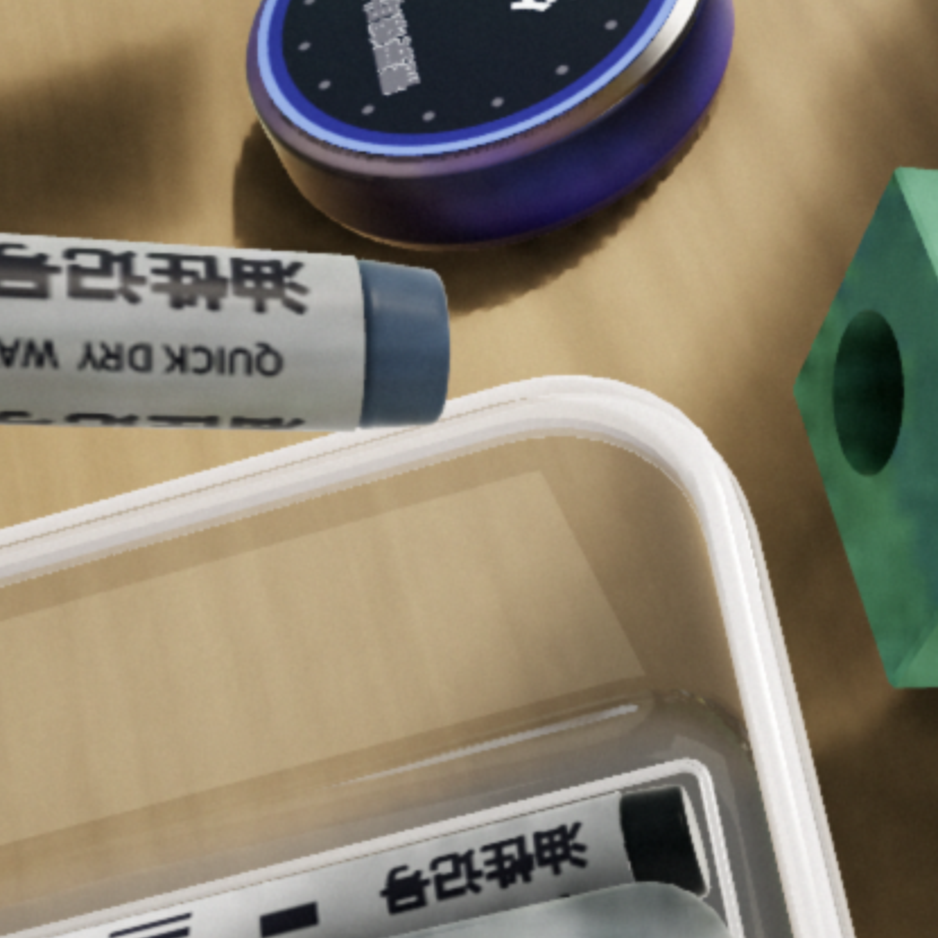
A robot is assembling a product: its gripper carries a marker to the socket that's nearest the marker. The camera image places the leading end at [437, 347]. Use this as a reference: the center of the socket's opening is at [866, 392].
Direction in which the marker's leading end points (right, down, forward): [0.94, -0.01, 0.33]
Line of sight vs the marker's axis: 79°
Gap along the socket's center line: 44.3 mm
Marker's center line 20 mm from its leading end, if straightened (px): [221, 337]
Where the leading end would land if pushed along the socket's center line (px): [854, 368]

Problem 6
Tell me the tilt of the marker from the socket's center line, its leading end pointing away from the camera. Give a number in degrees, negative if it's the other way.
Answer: -1

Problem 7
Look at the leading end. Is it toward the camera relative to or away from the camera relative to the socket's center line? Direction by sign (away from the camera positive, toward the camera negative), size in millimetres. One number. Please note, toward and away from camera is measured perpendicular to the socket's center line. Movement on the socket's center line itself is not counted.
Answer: 3.2

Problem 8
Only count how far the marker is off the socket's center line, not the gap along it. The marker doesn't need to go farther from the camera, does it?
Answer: No, it doesn't.
